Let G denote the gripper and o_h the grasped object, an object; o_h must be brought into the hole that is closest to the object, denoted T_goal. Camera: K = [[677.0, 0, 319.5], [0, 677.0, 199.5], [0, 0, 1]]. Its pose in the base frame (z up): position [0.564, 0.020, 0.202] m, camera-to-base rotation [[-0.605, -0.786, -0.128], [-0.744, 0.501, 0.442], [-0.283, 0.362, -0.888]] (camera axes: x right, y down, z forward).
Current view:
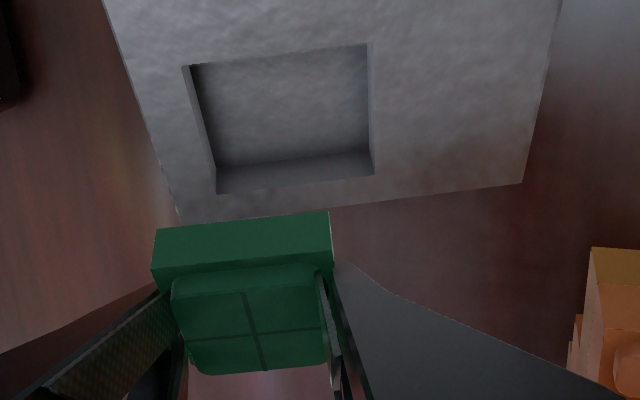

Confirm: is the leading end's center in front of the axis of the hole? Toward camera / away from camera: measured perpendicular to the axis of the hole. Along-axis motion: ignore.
no
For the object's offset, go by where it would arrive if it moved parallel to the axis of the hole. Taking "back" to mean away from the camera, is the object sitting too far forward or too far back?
too far back
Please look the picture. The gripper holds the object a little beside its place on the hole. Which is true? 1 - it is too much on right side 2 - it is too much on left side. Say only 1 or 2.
2
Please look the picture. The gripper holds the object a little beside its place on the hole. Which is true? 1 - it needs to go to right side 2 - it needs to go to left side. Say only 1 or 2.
1
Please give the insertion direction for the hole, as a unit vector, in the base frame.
[0.56, 0.00, -0.83]
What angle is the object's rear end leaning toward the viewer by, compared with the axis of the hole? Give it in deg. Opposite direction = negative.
3
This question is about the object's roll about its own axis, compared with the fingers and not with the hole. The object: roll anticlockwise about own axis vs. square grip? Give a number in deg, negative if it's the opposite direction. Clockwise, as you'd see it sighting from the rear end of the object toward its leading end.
0
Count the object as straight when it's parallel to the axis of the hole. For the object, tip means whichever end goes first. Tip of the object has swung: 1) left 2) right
2
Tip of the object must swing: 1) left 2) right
1
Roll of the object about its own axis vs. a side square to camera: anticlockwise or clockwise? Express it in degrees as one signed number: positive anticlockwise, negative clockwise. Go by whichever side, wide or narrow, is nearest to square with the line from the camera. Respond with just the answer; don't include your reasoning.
10
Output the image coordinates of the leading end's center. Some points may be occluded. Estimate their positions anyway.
(255, 273)
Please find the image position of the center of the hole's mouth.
(287, 125)
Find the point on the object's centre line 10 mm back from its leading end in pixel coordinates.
(255, 315)
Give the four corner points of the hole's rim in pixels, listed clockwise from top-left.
(180, 65), (373, 42), (375, 174), (216, 195)
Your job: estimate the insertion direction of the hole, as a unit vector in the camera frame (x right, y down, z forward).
[-0.11, -0.74, 0.66]
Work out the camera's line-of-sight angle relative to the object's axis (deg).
51°
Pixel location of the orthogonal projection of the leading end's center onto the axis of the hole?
(297, 218)
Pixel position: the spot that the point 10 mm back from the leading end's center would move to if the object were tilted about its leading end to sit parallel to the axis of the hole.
(258, 317)
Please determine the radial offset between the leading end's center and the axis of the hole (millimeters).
17.7 mm
